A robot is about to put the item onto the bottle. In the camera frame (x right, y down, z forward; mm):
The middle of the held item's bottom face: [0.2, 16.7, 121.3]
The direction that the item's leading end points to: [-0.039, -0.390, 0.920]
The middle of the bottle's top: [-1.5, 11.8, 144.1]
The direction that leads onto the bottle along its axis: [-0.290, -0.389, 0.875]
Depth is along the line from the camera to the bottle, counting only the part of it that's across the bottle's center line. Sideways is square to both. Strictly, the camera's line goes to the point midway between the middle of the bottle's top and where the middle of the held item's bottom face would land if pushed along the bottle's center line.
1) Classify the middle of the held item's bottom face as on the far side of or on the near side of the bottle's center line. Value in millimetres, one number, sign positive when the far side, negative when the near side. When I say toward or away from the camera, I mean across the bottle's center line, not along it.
-7
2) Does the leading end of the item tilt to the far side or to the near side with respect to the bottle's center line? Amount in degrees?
Far side, 7°
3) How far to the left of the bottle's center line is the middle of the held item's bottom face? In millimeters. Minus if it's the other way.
+2
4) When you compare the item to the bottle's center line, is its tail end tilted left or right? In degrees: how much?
Left, 13°
